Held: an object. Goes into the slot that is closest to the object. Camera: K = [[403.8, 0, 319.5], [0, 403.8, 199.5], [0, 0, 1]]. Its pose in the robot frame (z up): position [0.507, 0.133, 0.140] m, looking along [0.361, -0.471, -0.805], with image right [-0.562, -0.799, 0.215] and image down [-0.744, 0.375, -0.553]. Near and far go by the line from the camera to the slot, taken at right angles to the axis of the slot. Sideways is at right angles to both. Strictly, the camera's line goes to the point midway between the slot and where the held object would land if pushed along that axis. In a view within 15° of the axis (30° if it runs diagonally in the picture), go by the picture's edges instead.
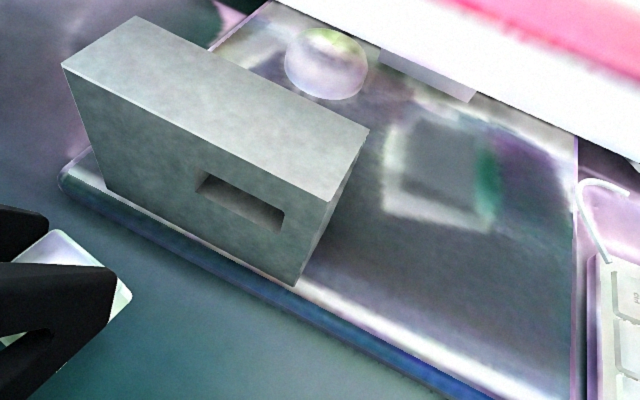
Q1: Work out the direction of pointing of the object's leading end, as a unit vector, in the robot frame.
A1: [0.34, -0.94, 0.10]

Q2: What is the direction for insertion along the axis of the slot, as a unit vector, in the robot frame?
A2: [0.50, -0.86, 0.00]

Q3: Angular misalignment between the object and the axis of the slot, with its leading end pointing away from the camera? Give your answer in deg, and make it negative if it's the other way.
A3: -9.1

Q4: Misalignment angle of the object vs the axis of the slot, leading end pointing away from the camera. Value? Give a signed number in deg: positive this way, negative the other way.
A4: -9.1

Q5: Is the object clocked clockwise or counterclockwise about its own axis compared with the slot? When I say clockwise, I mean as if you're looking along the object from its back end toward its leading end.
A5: counterclockwise

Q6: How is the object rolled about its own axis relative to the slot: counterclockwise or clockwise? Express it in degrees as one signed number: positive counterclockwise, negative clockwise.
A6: +6.1

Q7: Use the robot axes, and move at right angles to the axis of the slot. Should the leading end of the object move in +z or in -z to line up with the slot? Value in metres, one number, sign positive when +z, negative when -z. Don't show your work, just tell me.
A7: +0.0033

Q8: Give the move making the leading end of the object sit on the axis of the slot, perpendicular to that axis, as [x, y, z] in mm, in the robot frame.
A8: [-17.9, -10.4, 3.3]

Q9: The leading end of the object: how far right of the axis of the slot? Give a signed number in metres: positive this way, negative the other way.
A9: -0.0180

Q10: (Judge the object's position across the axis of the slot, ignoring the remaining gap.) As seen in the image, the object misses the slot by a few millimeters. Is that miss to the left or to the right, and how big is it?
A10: To the left, 18.0 mm

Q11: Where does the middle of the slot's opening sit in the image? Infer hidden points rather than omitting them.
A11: (237, 201)

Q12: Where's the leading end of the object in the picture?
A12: (95, 260)

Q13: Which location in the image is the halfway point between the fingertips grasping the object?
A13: (75, 266)

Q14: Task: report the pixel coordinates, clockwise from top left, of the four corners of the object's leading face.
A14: (55, 224), (123, 282), (135, 295), (71, 241)

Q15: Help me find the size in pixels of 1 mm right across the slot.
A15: 3.6

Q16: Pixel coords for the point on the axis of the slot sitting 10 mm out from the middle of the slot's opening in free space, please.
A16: (217, 227)

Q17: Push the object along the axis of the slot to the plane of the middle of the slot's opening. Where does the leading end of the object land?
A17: (175, 175)

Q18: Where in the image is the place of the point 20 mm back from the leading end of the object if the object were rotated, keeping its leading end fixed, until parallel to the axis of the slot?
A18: (28, 333)

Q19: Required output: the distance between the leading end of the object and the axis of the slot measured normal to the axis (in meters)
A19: 0.0210 m

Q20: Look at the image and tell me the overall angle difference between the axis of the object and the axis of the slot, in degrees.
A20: 11.8°
